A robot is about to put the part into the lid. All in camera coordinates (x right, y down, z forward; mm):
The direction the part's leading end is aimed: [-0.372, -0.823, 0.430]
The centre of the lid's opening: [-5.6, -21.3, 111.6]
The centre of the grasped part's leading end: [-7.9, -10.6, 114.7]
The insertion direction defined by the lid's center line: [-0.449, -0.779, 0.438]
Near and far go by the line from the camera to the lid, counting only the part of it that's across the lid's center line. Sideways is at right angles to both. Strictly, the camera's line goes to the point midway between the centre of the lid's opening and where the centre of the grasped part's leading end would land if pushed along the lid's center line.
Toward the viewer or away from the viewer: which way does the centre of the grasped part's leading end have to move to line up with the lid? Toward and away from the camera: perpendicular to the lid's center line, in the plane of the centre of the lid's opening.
toward
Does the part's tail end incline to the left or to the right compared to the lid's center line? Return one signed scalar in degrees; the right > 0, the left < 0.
-5
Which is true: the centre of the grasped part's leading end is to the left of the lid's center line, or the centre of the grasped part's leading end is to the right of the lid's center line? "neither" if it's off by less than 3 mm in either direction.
left
